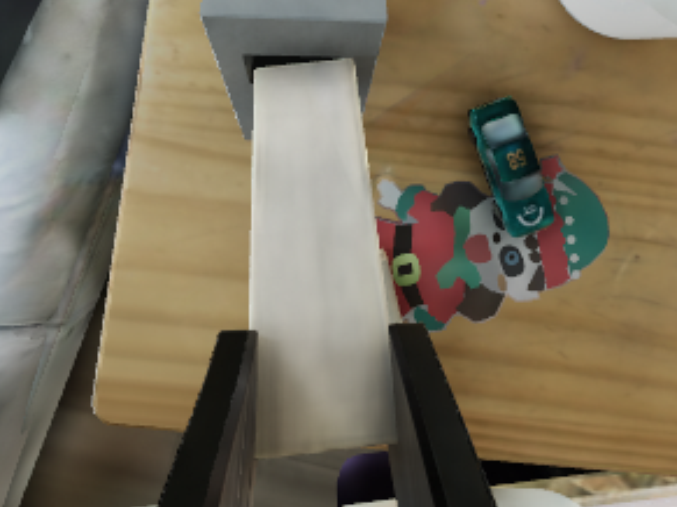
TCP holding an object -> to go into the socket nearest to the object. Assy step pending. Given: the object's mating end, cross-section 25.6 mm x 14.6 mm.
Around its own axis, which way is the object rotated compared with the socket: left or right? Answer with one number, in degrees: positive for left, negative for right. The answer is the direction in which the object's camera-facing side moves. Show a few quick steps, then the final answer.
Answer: Across its leading end, its midline runs from [259, 82] to [354, 72]
Matched to the socket, that would run from [259, 79] to [354, 75]
So it's rolled about 6° left
Answer: 6

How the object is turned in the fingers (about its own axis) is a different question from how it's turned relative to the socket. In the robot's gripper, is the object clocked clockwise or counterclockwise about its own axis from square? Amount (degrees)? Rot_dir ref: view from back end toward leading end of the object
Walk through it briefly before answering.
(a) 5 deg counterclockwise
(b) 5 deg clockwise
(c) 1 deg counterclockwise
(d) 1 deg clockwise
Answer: Across its leading end, its midline runs from [259, 82] to [354, 72]
Square in the fingers, that would run from [259, 79] to [354, 74]
So it's rolled about 5° counterclockwise
Answer: a

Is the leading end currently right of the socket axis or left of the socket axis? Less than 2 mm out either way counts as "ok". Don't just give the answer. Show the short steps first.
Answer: Leading end at [307, 77], socket at [293, 71]
Gap along the axis ≈ 3.6 mm
Pushed straight in, it lands at [307, 65]
Its miss has a component of 13.5 px right
Scale that way ≈ 3.63 px/mm
Offset = 13.5 / 3.63 = 3.7 mm
Answer: Right

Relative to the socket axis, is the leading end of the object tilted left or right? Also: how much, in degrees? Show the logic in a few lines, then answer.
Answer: Leading end at [307, 77]
50 mm back along its center line: [319, 279]
If it were straight, that would be at [299, 282]
The difference has a component of 19.4 px right
At about 4.82 px/mm, that's 19.4 / 4.82 = 4.0 mm
Its back end leans asin(4.0 / 50) = 5° that way, so its leading end points left
Answer: Left, 5 deg

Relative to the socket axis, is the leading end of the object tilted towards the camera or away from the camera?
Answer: Away

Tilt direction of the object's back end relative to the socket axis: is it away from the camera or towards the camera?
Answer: Towards

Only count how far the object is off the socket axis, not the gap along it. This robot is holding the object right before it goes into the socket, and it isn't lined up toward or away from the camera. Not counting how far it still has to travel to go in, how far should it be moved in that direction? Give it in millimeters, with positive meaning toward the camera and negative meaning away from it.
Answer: -3.1 mm

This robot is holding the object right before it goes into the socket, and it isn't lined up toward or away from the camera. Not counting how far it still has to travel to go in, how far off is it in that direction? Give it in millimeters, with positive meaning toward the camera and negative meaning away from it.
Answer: +3.1 mm

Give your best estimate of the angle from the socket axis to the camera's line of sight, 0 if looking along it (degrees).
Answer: 59 deg
